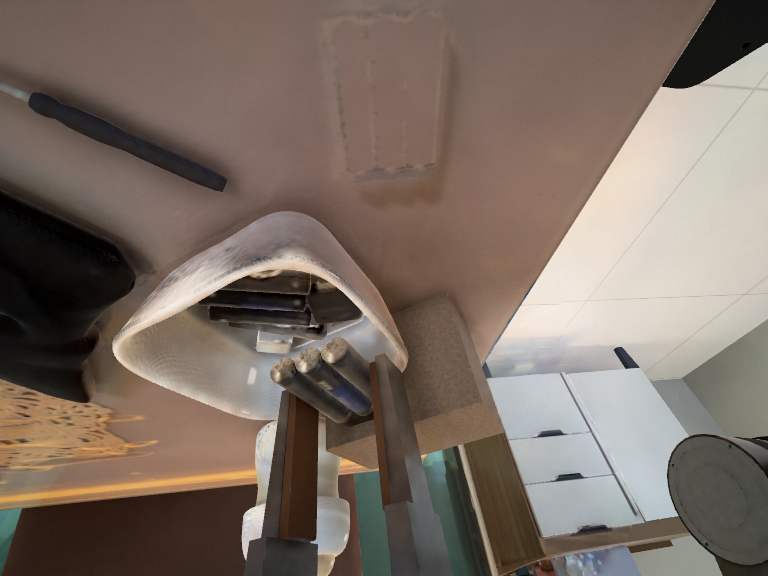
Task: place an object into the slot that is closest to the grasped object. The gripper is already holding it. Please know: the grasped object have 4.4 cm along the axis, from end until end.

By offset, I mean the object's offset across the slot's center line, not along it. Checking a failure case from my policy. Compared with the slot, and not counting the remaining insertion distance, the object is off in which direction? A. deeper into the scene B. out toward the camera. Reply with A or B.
B
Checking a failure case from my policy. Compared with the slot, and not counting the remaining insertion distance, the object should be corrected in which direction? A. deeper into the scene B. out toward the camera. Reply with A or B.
A
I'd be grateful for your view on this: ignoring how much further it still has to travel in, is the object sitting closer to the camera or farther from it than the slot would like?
closer
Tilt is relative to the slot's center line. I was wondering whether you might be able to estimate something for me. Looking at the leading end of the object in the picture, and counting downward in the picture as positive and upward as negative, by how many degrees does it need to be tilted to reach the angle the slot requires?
-2°
